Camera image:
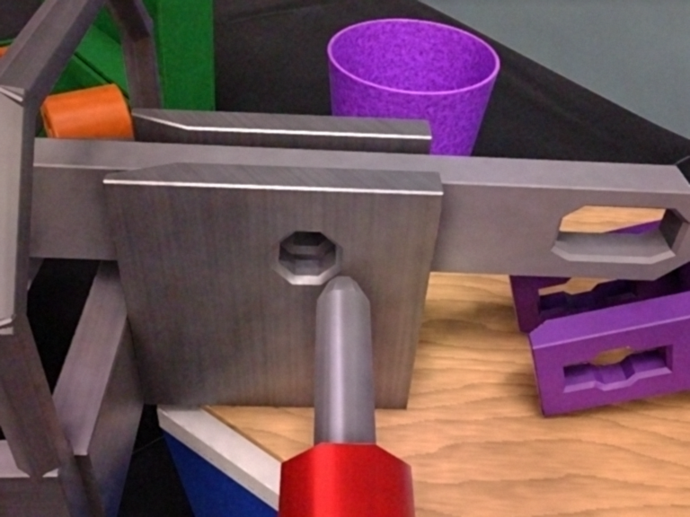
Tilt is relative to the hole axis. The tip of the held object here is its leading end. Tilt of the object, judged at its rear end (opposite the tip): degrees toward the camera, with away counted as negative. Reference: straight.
-4°
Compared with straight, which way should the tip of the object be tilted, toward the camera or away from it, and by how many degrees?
Away from the camera, 4°
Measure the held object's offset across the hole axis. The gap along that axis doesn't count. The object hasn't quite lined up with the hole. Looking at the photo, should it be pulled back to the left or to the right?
It should be pulled back to the left.
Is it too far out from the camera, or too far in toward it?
Too far out from the camera, 2.9 mm.
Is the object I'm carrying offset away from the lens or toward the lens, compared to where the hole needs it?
It's offset away from the lens.
